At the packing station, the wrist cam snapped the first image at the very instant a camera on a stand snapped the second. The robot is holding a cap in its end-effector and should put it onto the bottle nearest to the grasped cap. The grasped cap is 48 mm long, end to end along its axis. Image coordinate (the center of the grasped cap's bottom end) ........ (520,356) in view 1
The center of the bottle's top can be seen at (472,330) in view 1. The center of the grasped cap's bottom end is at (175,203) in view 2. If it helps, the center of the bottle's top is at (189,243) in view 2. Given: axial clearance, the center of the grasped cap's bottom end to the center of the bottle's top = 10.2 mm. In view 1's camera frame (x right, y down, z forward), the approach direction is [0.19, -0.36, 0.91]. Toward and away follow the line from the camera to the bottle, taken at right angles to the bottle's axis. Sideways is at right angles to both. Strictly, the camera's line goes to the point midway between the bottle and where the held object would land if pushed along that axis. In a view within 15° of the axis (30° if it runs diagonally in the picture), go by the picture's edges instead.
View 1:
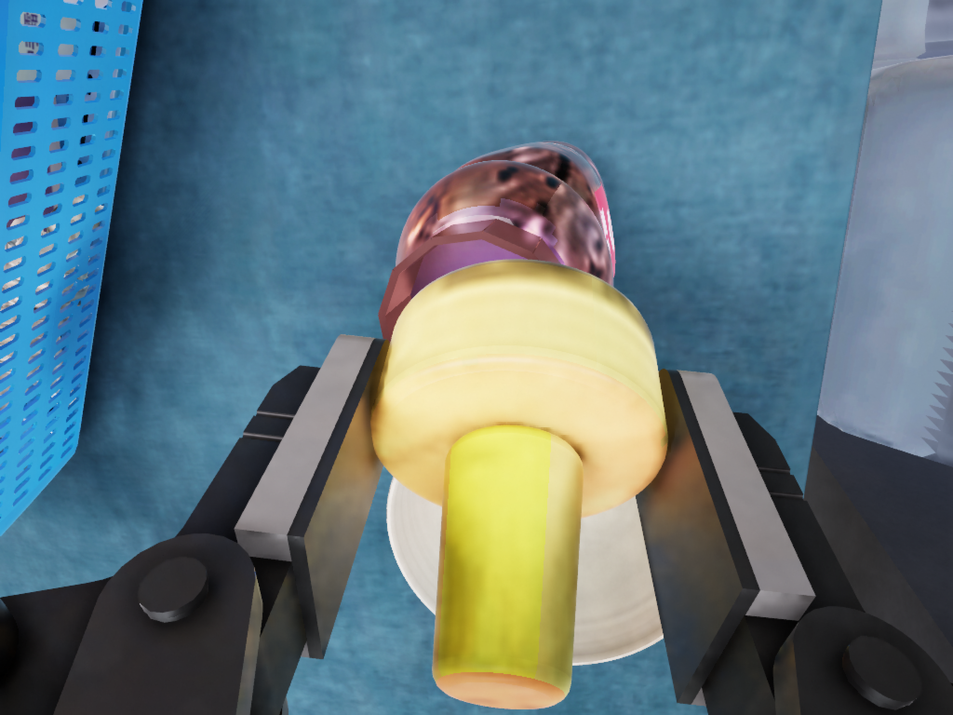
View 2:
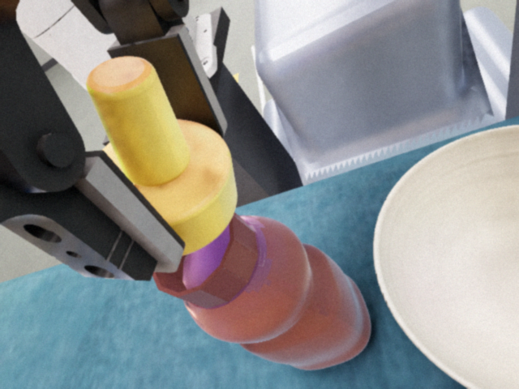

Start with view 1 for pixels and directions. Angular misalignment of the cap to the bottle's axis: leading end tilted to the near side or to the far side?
Near side
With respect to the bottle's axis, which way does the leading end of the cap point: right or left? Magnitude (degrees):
14 deg left
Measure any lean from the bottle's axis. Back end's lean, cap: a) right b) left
a
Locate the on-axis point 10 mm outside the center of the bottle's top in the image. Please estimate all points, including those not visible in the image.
(459,349)
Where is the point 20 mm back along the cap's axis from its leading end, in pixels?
(513,464)
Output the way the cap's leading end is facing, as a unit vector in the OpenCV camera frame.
[0.10, -0.74, 0.67]
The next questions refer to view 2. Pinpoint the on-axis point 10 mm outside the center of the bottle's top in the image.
(169,231)
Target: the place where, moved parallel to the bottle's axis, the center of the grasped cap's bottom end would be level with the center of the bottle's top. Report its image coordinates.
(195,217)
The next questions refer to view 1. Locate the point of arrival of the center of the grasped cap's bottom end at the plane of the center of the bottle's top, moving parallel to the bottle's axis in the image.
(527,335)
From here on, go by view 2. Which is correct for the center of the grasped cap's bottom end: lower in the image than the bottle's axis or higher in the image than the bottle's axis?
Higher
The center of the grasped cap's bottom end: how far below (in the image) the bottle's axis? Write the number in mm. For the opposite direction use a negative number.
-8.4
